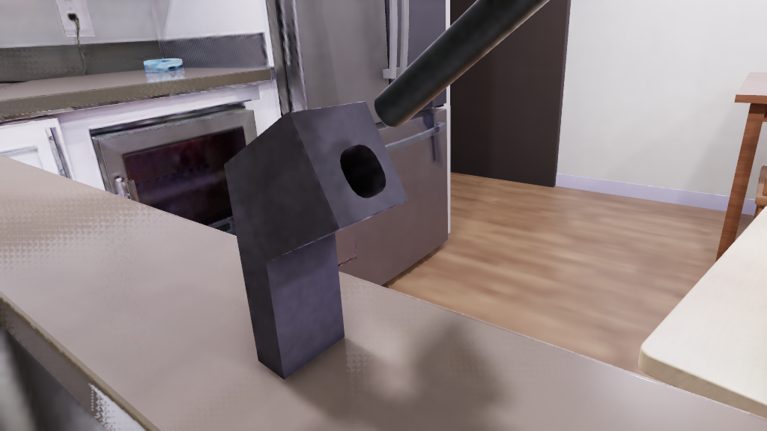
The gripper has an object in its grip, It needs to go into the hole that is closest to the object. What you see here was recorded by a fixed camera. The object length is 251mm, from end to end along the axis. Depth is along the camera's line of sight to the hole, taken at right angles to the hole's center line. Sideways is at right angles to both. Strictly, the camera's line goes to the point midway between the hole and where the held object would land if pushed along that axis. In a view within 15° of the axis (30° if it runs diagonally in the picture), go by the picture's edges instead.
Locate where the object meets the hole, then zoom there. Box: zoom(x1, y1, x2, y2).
zoom(220, 10, 500, 290)
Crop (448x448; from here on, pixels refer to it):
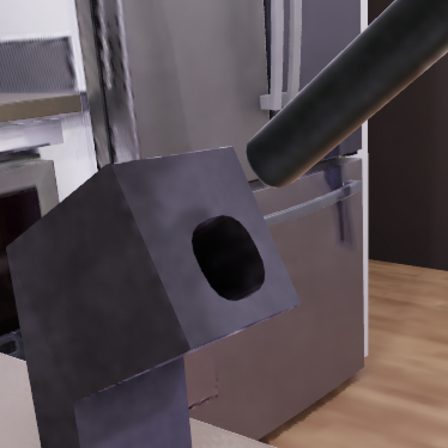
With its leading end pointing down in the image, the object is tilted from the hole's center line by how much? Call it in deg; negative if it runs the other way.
7
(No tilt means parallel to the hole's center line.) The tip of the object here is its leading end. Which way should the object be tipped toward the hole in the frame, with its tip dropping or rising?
rising
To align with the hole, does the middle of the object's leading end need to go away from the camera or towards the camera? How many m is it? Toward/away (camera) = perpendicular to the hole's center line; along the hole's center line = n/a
0.0002 m away
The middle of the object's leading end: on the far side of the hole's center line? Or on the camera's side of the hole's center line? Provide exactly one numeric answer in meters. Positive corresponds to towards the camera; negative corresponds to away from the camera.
0.0002
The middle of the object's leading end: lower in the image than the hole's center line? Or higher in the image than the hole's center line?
higher
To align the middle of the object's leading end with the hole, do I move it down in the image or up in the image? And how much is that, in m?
0.0083 m down
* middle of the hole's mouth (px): (229, 257)
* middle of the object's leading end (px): (265, 167)
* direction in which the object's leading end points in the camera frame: [-0.60, 0.40, 0.70]
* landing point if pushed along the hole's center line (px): (199, 209)
